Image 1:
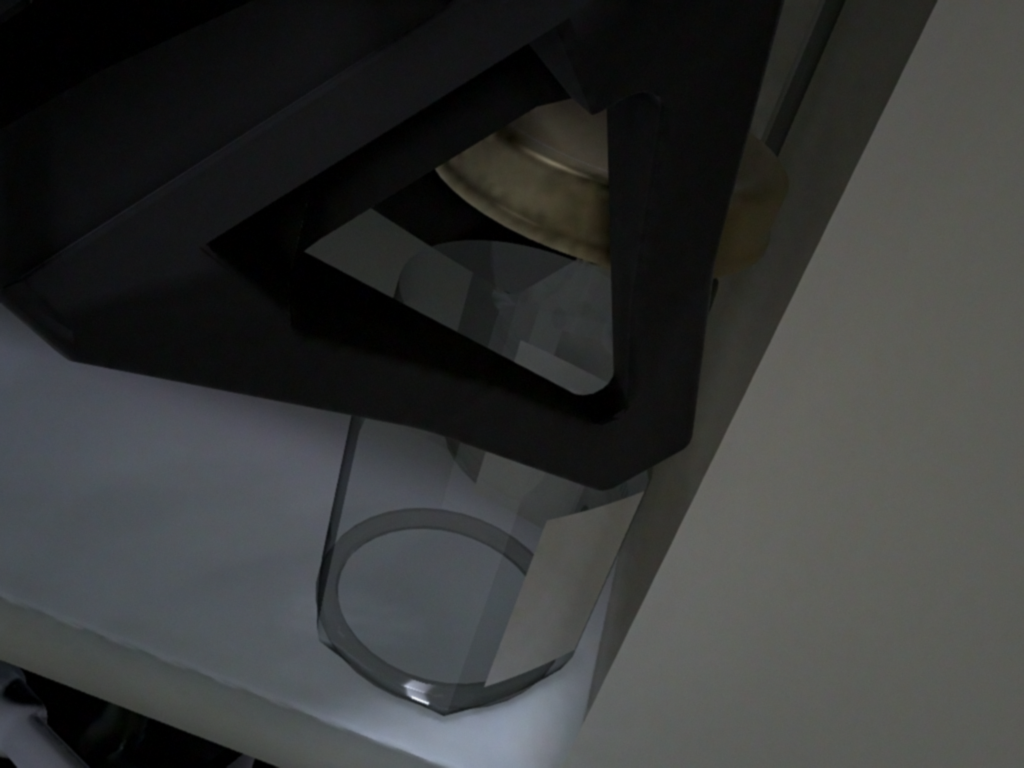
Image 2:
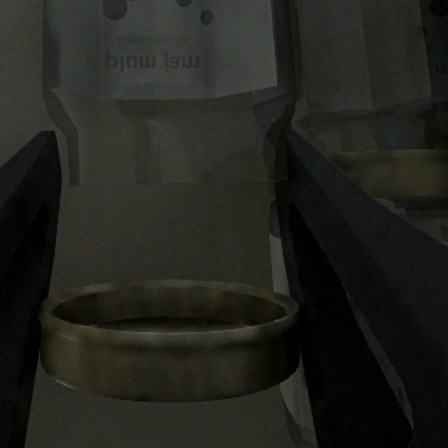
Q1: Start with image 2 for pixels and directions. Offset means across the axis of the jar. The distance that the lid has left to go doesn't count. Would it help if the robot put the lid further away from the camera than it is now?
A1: No
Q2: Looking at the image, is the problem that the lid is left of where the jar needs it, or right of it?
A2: It's left of it.
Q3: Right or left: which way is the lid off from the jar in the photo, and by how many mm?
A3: Left, 2.5 mm
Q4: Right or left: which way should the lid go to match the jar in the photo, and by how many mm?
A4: Right, 2.5 mm
